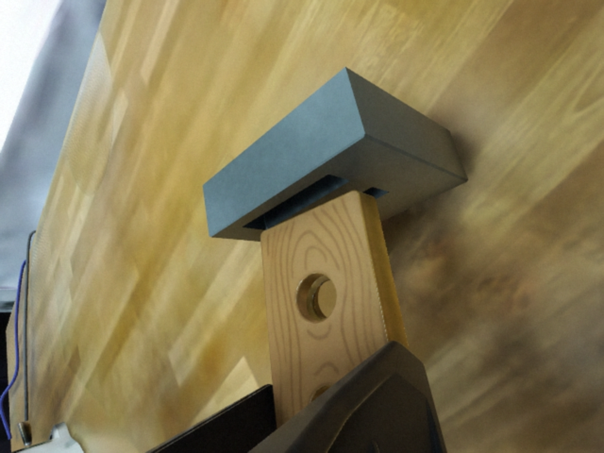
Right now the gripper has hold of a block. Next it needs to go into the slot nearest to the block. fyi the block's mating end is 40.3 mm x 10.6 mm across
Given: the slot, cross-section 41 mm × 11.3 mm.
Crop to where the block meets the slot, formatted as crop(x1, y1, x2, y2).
crop(130, 80, 470, 420)
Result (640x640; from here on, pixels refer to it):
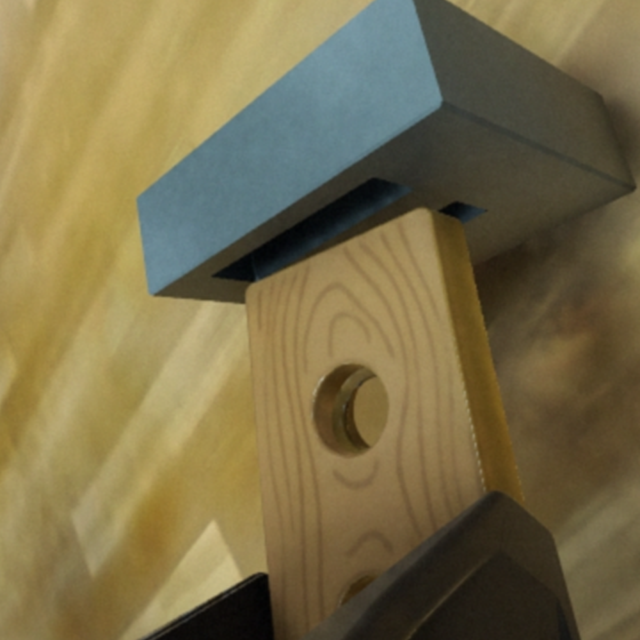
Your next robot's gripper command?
Tilt the block's tail end 4° right and 3° farther from the camera, pivoting on its leading end. Twist it 4° counterclockwise, as seen from its tail end. Move the block 5.8 mm left. Then push it straight in.
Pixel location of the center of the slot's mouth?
(306, 236)
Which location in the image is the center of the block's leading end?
(343, 249)
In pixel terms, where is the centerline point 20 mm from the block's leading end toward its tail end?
(360, 363)
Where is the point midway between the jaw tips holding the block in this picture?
(382, 555)
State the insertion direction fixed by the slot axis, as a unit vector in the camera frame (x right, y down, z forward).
[-0.20, -0.92, 0.33]
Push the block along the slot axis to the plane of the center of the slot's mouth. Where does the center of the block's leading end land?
(338, 228)
